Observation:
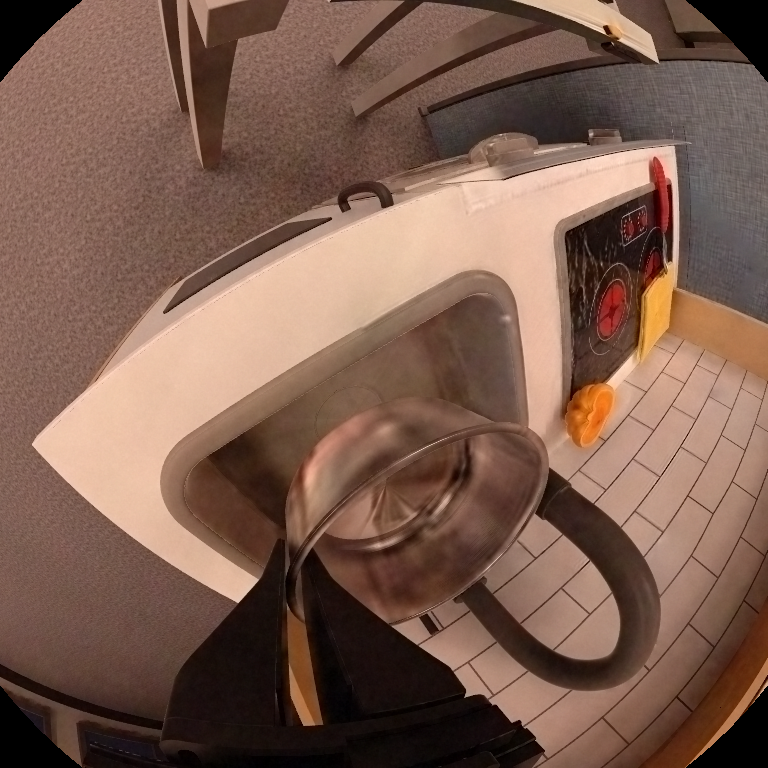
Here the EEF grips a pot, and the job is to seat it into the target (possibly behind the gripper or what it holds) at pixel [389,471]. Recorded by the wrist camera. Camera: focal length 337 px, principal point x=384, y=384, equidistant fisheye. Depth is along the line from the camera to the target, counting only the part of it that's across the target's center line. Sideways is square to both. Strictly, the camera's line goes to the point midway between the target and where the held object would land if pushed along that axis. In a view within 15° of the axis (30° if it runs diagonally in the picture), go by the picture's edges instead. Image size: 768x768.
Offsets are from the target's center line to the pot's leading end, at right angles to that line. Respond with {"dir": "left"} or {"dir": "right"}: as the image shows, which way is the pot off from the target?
{"dir": "left"}

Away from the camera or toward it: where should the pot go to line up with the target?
Away from it
